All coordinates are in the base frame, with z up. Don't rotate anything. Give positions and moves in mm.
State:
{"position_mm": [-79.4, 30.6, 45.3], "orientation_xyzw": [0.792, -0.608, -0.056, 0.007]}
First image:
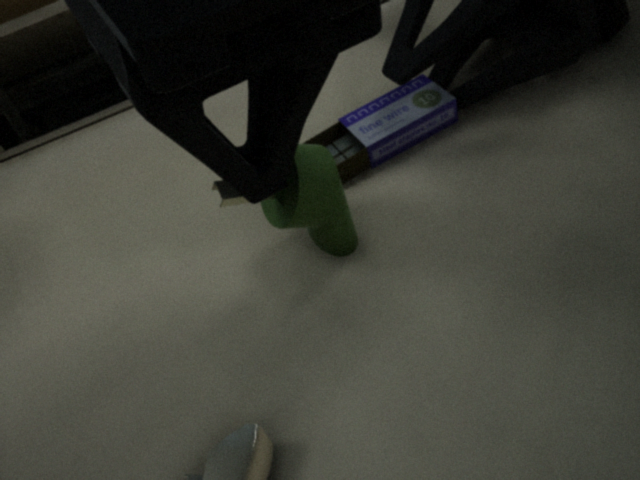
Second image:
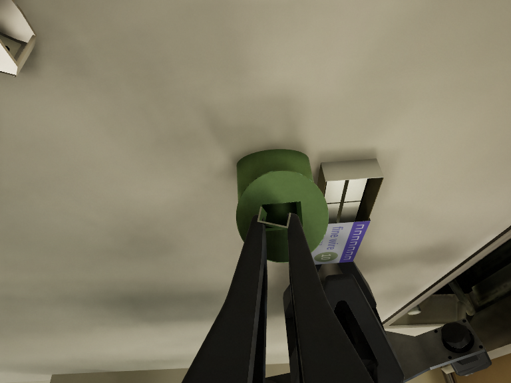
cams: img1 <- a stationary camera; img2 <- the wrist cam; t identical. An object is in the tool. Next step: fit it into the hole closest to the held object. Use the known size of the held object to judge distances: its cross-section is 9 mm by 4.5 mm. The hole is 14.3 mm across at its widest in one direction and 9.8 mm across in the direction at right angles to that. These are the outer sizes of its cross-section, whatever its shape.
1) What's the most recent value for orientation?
[0.792, -0.608, -0.056, 0.007]

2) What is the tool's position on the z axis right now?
45.3 mm
